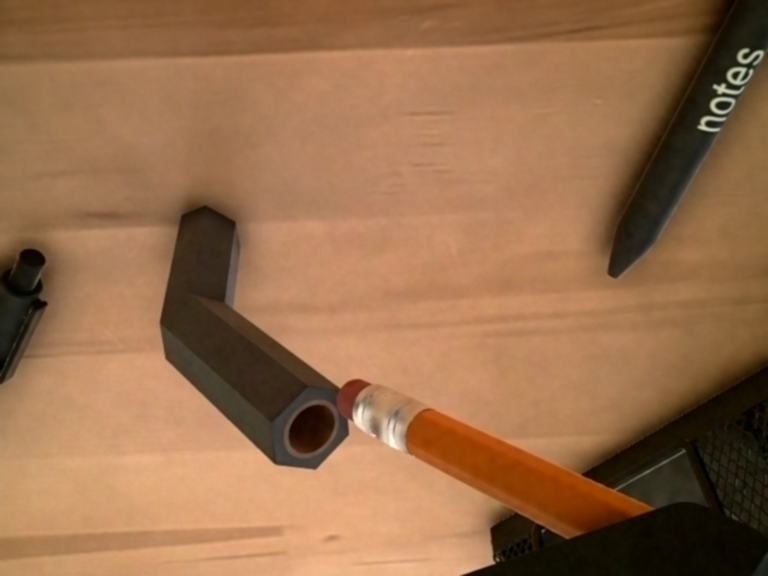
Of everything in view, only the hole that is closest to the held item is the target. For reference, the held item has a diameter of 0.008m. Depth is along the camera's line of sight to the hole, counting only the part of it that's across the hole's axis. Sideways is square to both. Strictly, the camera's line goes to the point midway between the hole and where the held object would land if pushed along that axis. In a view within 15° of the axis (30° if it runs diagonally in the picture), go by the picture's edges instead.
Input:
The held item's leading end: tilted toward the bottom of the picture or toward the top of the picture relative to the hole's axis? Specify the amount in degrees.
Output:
Down, 6.8°

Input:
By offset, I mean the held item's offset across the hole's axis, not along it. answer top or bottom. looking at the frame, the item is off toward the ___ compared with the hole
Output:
top

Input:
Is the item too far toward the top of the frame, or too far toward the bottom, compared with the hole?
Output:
Too far toward the top

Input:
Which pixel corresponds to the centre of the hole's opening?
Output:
[312, 429]

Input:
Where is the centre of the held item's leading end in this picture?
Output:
[351, 397]

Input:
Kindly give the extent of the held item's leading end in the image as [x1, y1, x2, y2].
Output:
[334, 377, 367, 416]

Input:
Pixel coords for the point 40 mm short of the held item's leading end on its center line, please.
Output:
[535, 487]

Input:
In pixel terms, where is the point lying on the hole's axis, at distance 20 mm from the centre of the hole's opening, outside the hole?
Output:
[378, 485]

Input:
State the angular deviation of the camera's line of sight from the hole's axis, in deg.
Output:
42.0°

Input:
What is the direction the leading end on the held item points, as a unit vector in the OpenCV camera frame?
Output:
[-0.62, -0.20, 0.76]

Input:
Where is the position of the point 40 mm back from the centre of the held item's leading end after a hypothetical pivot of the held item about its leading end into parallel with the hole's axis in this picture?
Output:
[520, 522]
